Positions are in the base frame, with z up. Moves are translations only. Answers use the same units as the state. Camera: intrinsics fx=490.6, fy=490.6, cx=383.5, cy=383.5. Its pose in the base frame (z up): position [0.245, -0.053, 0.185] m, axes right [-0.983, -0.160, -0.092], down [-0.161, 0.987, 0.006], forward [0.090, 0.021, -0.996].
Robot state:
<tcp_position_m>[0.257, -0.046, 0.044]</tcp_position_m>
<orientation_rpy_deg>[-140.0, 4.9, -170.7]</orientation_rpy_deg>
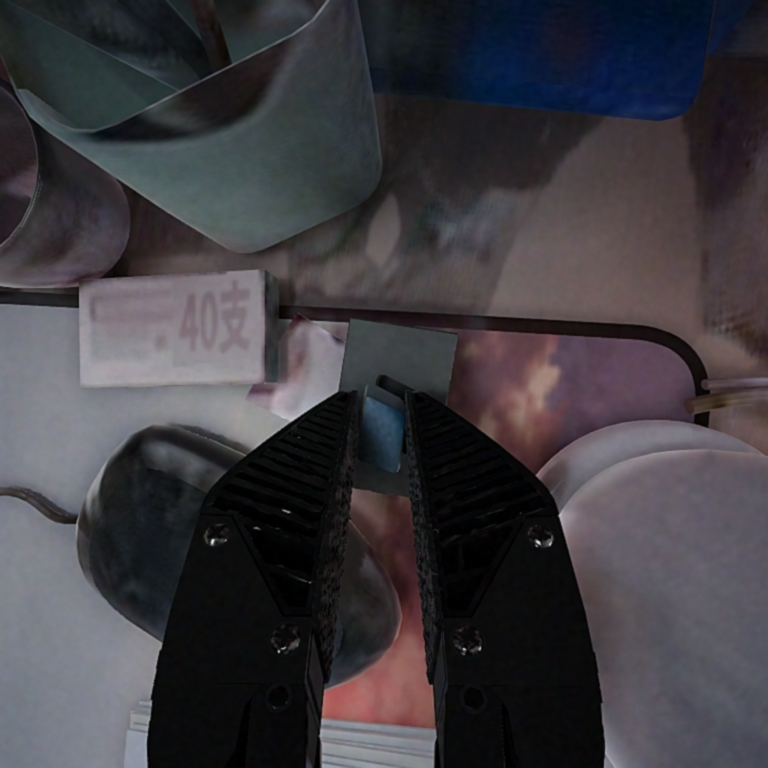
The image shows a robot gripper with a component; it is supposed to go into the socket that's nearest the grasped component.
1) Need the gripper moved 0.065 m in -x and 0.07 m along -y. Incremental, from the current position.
[-0.065, -0.070, 0.000]
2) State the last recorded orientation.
[-140.0, 4.9, -170.7]
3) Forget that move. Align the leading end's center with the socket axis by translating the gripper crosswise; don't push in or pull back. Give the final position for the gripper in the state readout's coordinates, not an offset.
[0.253, -0.046, 0.044]
